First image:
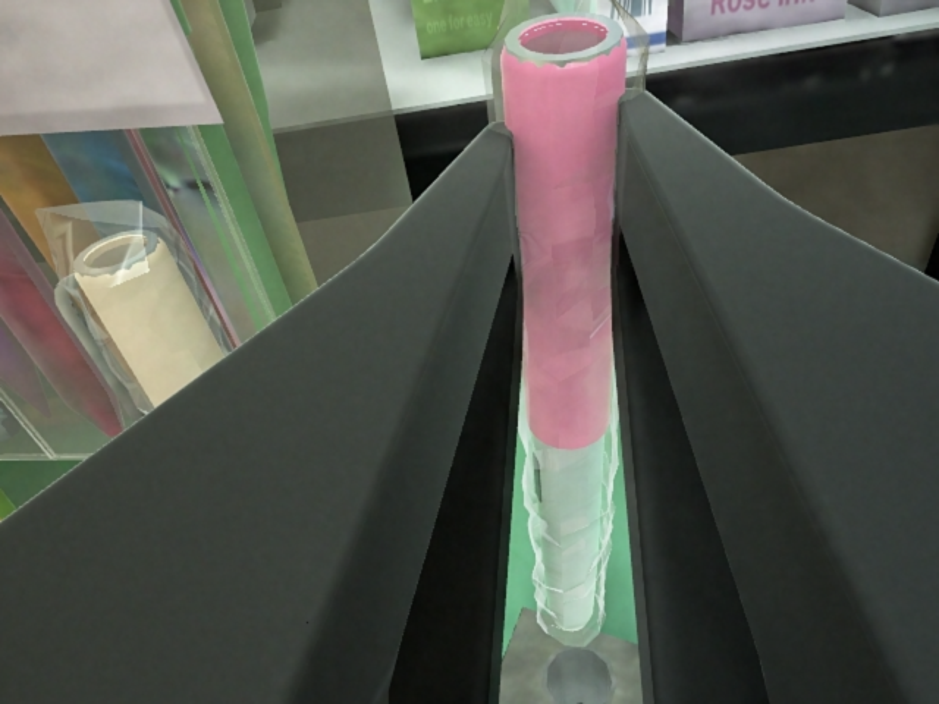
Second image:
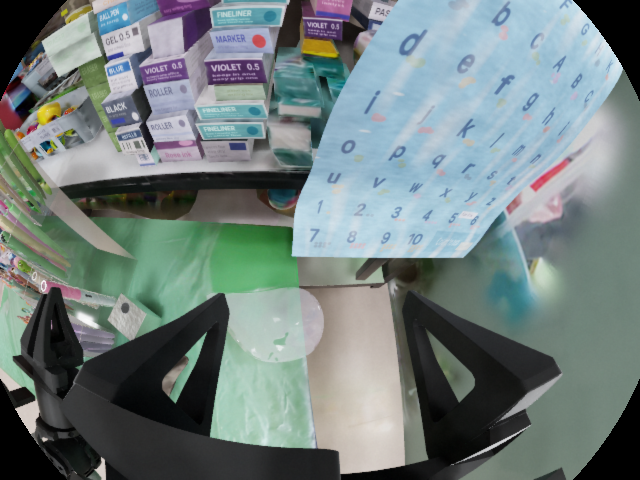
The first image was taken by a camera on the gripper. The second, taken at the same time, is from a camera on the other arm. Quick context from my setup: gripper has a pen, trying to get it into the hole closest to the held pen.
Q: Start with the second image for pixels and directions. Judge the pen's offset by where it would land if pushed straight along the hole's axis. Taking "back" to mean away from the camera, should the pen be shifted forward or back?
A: forward
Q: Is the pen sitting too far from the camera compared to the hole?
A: Yes
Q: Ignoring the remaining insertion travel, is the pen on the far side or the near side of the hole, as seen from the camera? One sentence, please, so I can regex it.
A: It is on the far side.
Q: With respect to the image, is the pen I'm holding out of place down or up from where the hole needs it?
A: up
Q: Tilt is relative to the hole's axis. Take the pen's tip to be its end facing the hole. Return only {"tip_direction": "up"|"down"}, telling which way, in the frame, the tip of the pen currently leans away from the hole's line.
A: {"tip_direction": "up"}
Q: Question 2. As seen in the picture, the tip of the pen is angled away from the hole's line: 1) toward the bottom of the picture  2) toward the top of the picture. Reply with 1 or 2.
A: 2
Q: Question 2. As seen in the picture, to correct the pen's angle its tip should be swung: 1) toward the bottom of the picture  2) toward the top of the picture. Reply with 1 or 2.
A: 1
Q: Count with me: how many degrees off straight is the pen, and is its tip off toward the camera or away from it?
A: 2 degrees, away from the camera.
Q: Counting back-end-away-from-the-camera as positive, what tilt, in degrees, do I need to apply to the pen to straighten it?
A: 2 degrees
